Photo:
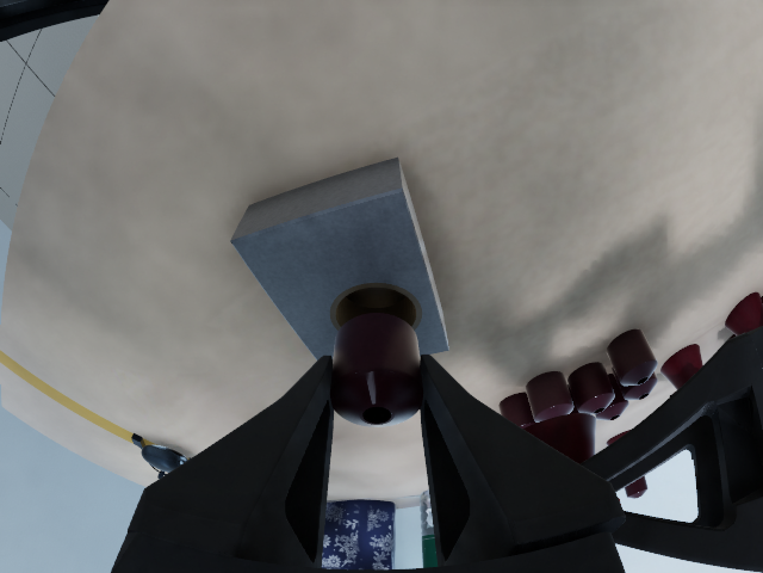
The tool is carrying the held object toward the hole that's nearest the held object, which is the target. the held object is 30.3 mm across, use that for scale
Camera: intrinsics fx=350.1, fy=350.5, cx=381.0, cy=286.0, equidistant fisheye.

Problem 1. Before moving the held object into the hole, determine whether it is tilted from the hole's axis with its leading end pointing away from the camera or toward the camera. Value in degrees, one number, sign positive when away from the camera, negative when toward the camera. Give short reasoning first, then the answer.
If it were straight, the held object would be seen about 54° from end-on
It's seen about 42° from end-on
Its tail end leans 54 - 42 = 12° toward the camera, so its leading end points away from the camera
Answer: 12
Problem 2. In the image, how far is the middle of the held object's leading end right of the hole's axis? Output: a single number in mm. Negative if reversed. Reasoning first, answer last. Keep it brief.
Leading end at (376, 345), hole at (376, 316)
Gap along the axis ≈ 14.6 mm
Pushed straight in, it lands at (376, 315)
Its miss has a component of 0.2 px right
Scale that way ≈ 2.55 px/mm
Offset = 0.2 / 2.55 = 0.1 mm
Answer: 0.1
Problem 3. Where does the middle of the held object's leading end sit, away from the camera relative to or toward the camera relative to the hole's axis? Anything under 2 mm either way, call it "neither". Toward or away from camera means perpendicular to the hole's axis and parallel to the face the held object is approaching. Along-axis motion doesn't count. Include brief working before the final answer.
Leading end at (376, 345), hole at (376, 316)
Gap along the axis ≈ 14.6 mm
Pushed straight in, it lands at (376, 315)
Its miss has a component of 1.0 px toward the camera
Scale that way ≈ 1.68 px/mm
Offset = 1.0 / 1.68 = 0.6 mm
Answer: neither
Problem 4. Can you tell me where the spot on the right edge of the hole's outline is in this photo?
(416, 316)
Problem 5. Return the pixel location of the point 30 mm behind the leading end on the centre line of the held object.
(376, 411)
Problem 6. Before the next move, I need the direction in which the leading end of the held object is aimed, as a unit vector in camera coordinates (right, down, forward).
[-0.02, -0.53, 0.85]
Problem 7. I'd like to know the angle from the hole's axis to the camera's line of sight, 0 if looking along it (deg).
49°
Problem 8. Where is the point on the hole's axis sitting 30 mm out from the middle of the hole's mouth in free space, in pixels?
(376, 382)
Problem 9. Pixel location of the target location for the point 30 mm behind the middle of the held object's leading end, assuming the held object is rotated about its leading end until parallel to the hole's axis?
(376, 420)
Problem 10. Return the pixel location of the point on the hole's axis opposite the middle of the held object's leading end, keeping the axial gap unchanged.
(376, 346)
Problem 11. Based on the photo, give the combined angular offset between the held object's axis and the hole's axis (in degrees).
12°
